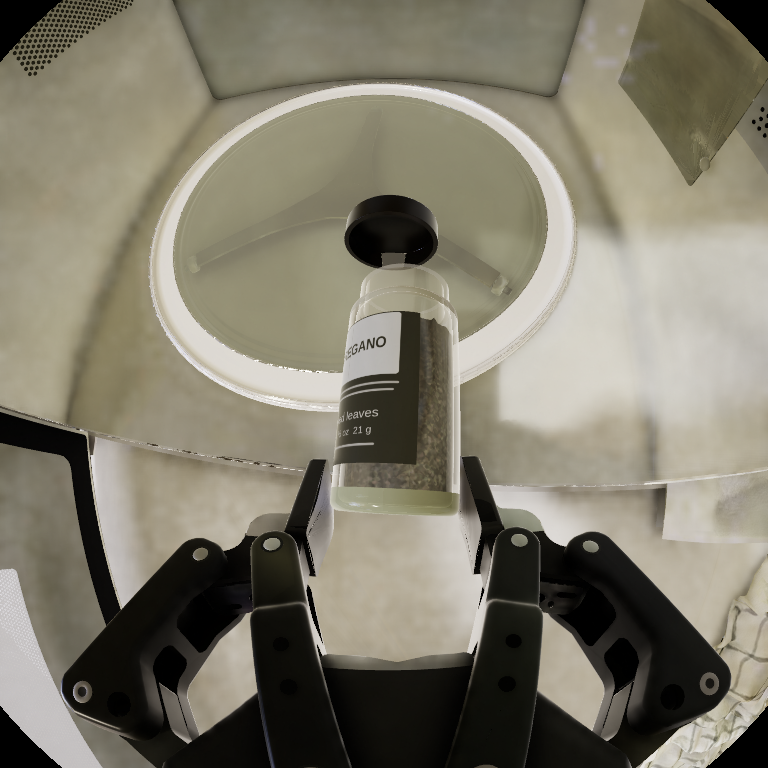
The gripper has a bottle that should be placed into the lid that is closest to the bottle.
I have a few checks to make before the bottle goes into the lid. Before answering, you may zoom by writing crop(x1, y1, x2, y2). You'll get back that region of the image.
crop(210, 110, 660, 560)
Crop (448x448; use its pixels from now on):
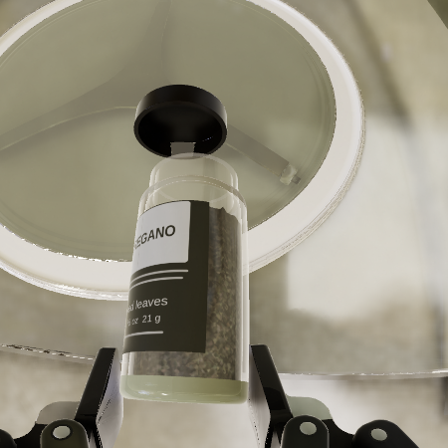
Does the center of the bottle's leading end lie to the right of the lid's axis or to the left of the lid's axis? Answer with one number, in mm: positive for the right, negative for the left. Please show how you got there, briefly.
Leading end at [194, 181], lid at [180, 133]
Gap along the axis ≈ 28.5 mm
Pushed straight in, it lands at [196, 131]
Its miss has a component of 15.8 px to the right
Scale that way ≈ 2.12 px/mm
Offset = 15.8 / 2.12 = 7.5 mm
So: 7.5
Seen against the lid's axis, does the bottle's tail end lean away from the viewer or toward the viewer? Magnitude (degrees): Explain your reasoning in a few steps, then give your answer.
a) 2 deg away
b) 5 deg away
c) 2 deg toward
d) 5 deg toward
If it were straight, the bottle would be seen about 58° from end-on
It's seen about 53° from end-on
Its tail end leans 58 - 53 = 5° toward the viewer, so its leading end points away from the viewer
So: d
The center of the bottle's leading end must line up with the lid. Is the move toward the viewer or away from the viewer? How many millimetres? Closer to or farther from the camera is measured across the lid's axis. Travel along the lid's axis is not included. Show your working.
Leading end at [194, 181], lid at [180, 133]
Gap along the axis ≈ 28.5 mm
Pushed straight in, it lands at [196, 131]
Its miss has a component of 3.2 px toward the viewer
Scale that way ≈ 1.33 px/mm
Offset = 3.2 / 1.33 = 2.4 mm
So: away, 2.4 mm
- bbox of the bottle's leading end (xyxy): [150, 152, 237, 204]
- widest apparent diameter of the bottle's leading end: 87 px
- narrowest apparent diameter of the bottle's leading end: 52 px
